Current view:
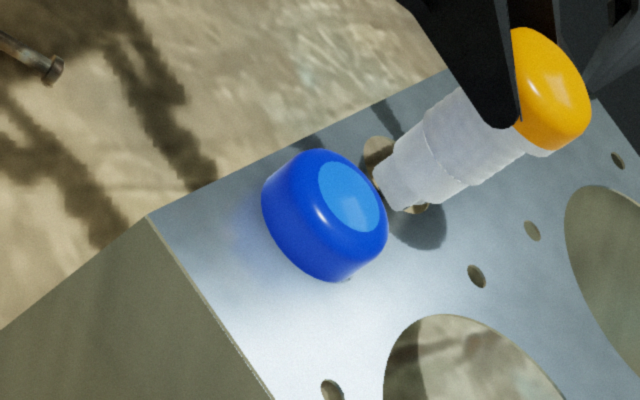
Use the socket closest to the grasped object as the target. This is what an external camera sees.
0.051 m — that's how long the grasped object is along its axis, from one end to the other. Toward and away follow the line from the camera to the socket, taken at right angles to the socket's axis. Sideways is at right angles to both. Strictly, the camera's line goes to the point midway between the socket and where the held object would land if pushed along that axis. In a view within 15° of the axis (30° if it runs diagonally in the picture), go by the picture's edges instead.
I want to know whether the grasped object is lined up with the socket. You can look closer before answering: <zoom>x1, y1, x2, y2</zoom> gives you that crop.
<zoom>290, 70, 530, 310</zoom>
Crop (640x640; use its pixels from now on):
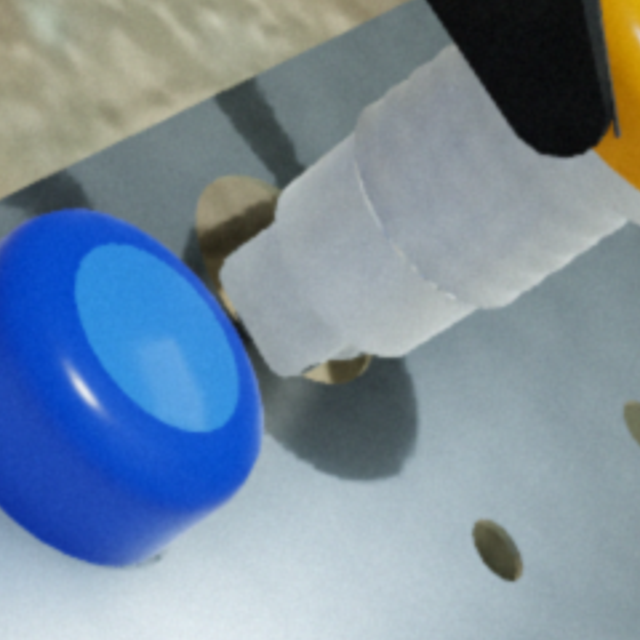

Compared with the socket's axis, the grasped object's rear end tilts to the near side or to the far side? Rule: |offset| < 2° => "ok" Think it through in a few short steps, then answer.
Leading end at (279, 317)
30 mm back along its center line: (530, 139)
If it were straight, that would be at (527, 132)
The difference has a component of 1.7 px to the near side
At about 5.54 px/mm, that's 1.7 / 5.54 = 0.3 mm
Its rear end leans asin(0.3 / 30) = 1° that way, so its leading end points to the far side
=> ok

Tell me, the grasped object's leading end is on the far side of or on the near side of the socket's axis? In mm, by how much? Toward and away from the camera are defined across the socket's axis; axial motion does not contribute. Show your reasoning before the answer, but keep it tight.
Leading end at (279, 317), socket at (286, 278)
Gap along the axis ≈ 0.4 mm
Pushed straight in, it lands at (276, 320)
Its miss has a component of 33.4 px to the near side
Scale that way ≈ 5.96 px/mm
Offset = 33.4 / 5.96 = 5.6 mm
=> near side, 5.6 mm

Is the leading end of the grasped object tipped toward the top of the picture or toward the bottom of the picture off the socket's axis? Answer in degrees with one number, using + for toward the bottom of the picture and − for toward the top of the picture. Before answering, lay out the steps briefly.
Leading end at (279, 317)
30 mm back along its center line: (530, 139)
If it were straight, that would be at (527, 132)
The difference has a component of 6.6 px toward the bottom of the picture
At about 12.14 px/mm, that's 6.6 / 12.14 = 0.5 mm
Its rear end leans asin(0.5 / 30) = 1° that way, so its leading end points toward the top of the picture
=> -1
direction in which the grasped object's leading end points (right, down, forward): [-0.66, 0.49, 0.57]
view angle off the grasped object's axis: 58°
